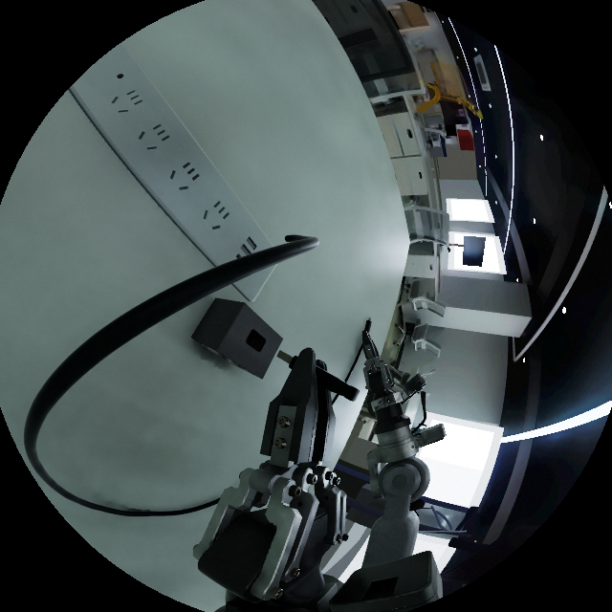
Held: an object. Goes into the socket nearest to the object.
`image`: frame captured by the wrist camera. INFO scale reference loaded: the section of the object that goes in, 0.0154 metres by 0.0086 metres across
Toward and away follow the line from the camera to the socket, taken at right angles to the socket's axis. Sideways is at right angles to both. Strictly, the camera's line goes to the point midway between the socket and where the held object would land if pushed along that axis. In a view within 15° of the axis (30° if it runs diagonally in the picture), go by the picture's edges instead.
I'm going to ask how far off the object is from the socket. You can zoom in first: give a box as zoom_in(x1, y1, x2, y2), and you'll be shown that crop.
zoom_in(180, 240, 390, 450)
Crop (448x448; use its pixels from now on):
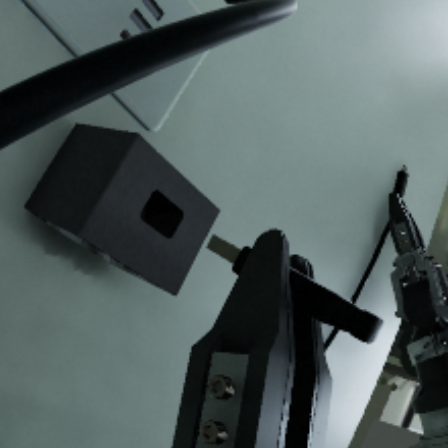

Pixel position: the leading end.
[221, 246]

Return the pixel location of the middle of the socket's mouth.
[162, 215]

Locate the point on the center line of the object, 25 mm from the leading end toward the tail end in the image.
[283, 282]

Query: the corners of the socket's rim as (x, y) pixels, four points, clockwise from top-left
[155, 187], [185, 213], [170, 241], [138, 217]

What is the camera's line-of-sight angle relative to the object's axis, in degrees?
50

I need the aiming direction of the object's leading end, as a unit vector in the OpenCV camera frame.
[-0.72, -0.24, 0.65]

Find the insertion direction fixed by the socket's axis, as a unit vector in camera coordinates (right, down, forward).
[-0.80, -0.11, 0.59]

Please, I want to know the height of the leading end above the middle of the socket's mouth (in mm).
31.0

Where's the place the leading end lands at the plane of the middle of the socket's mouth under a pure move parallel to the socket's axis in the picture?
[154, 223]

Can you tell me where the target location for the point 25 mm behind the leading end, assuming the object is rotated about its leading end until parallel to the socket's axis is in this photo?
[291, 269]

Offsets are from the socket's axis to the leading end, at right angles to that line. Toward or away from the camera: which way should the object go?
Away from the camera

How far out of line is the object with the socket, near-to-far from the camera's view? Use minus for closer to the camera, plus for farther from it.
-2.7 mm

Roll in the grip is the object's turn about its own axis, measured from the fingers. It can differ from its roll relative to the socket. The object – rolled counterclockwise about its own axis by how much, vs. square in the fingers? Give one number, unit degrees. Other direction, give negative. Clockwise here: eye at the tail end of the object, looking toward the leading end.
+8

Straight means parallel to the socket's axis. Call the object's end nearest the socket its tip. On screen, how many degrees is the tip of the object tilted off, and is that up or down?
9°, up

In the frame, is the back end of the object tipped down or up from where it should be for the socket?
down

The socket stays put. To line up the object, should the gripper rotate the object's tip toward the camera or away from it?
Rotate the tip 2° toward the camera.

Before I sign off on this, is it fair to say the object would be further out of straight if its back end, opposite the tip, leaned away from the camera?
No

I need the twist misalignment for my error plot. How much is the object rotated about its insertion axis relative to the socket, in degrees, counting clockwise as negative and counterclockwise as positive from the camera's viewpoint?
8°
